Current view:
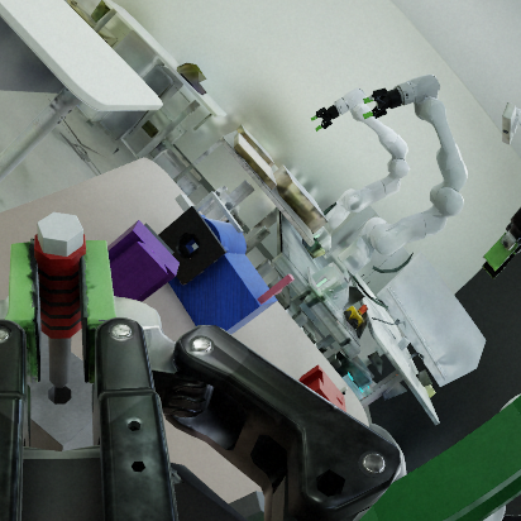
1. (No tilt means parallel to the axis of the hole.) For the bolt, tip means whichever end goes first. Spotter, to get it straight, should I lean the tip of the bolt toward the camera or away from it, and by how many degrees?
Away from the camera, 2°
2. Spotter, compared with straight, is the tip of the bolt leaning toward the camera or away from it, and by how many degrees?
Toward the camera, 2°
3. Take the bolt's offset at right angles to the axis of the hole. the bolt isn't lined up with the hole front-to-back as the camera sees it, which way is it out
back, away from the camera
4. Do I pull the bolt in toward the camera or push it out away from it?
Pull it in toward the camera, 2.3 mm.
